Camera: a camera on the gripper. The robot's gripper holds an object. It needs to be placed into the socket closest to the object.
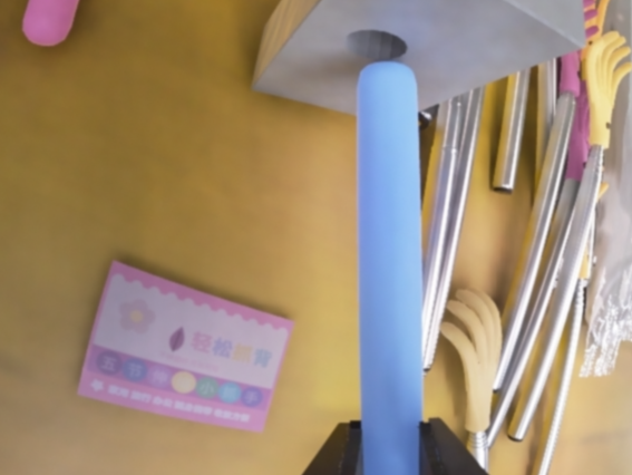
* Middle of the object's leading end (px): [386, 71]
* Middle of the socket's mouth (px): [375, 45]
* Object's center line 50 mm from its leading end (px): [390, 305]
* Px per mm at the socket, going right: 4.7
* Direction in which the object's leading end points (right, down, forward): [-0.01, -1.00, 0.07]
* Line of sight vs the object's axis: 65 deg
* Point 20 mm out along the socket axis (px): [364, 133]
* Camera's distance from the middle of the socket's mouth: 9.7 cm
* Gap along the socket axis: 4 mm
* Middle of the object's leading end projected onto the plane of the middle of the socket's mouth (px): [388, 55]
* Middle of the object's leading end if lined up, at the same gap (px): [373, 61]
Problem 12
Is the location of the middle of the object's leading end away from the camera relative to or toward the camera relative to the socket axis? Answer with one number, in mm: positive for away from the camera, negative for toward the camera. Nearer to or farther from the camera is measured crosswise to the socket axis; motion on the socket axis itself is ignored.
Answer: 4
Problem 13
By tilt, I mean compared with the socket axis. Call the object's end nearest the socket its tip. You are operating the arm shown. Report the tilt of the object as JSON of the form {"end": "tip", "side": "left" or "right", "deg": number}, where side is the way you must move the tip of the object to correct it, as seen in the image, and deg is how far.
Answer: {"end": "tip", "side": "right", "deg": 7}
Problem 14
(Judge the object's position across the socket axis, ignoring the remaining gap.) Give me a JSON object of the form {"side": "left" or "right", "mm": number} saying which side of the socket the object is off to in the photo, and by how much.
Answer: {"side": "right", "mm": 3}
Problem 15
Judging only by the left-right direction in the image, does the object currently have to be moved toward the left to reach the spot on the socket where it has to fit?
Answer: Yes
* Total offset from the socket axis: 5 mm
